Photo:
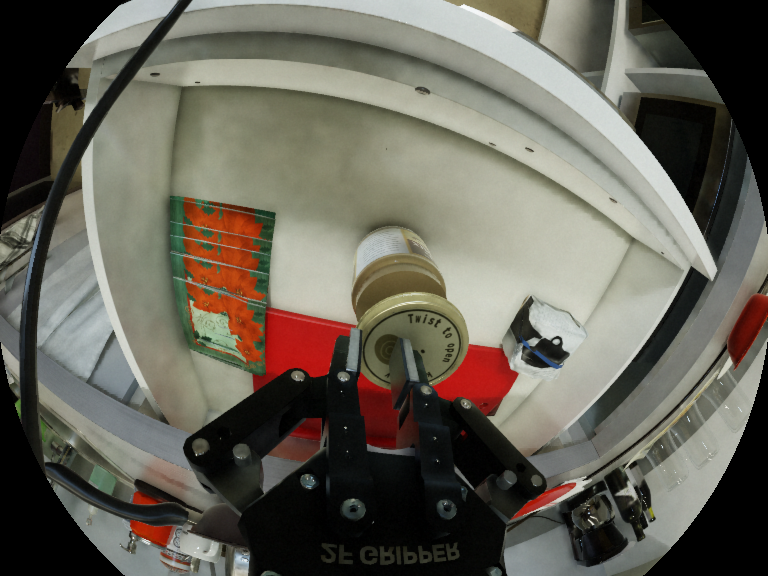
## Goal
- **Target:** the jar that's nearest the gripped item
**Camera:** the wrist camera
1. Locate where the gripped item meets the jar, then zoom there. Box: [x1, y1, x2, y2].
[320, 190, 530, 400]
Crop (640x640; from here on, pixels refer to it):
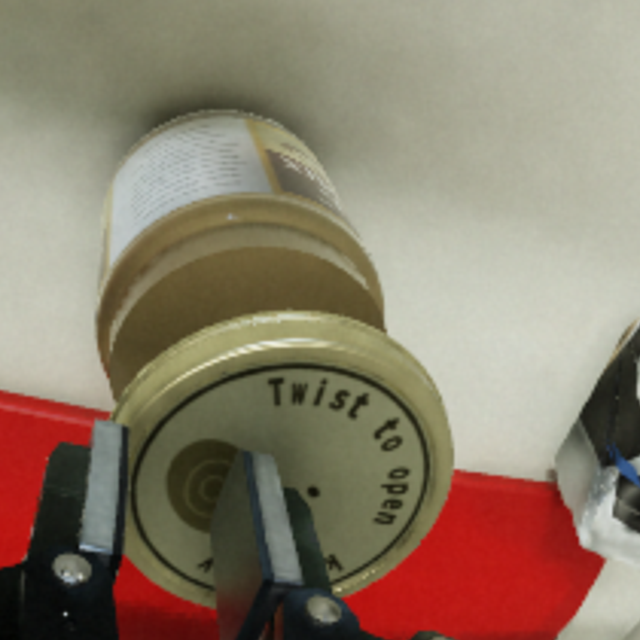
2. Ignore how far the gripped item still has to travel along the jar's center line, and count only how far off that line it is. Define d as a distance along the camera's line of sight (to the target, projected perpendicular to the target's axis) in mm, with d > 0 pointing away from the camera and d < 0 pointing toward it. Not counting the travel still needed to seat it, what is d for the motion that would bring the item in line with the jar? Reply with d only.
-2.8
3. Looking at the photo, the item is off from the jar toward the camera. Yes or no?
No
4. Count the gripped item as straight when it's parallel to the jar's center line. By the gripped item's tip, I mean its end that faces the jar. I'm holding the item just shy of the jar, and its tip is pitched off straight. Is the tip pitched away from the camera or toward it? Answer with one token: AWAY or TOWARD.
AWAY
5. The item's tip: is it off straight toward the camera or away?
Away, by 6°.
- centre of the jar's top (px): (251, 372)
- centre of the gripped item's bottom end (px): (277, 468)
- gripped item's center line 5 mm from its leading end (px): (280, 483)
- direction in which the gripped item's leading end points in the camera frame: [-0.05, -0.43, 0.90]
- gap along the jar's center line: 30.1 mm
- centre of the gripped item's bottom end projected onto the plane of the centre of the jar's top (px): (258, 380)
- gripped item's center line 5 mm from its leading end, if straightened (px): (281, 485)
